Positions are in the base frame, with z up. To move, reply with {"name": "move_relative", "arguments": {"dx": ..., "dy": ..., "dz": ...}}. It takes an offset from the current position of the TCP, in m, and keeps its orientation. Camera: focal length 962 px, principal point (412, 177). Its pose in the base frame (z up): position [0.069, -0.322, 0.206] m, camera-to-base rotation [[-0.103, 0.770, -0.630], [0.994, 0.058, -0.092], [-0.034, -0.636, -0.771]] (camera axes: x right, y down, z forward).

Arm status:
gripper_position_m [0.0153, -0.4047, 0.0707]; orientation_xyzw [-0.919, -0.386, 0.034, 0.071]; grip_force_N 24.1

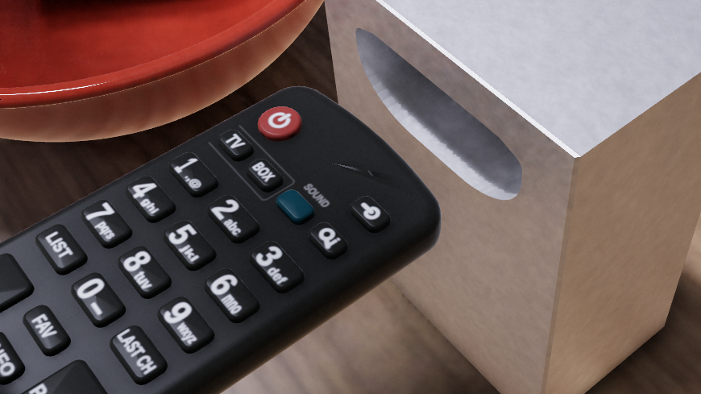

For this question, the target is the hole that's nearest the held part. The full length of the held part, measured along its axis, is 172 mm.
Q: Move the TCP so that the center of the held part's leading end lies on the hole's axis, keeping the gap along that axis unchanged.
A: {"name": "move_relative", "arguments": {"dx": 0.0025, "dy": 0.0025, "dz": 0.0057}}
